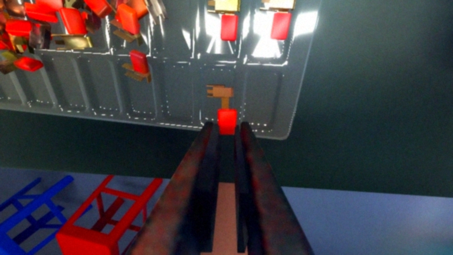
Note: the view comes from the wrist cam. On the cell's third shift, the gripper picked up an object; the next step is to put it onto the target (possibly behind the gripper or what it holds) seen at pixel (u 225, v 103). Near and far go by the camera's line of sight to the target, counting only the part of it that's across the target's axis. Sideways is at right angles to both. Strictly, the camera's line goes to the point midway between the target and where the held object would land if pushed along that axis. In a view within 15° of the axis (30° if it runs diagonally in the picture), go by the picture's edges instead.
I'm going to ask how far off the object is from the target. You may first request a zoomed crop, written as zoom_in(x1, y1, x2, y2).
zoom_in(200, 60, 300, 160)
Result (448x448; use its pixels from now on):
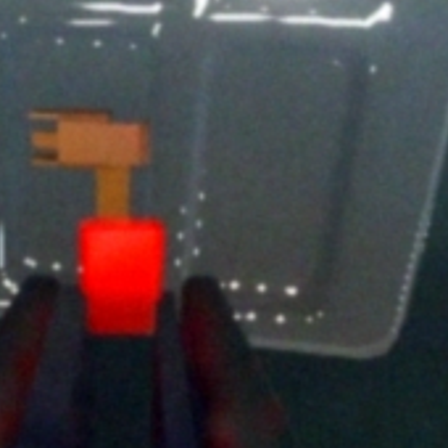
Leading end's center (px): (121, 268)
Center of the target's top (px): (112, 196)
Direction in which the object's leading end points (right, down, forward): [0.02, -0.38, 0.92]
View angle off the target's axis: 18°
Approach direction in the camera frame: [0.13, -0.41, 0.90]
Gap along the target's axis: 26.1 mm
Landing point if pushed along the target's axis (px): (145, 197)
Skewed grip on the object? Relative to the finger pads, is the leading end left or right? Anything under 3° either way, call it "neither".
neither
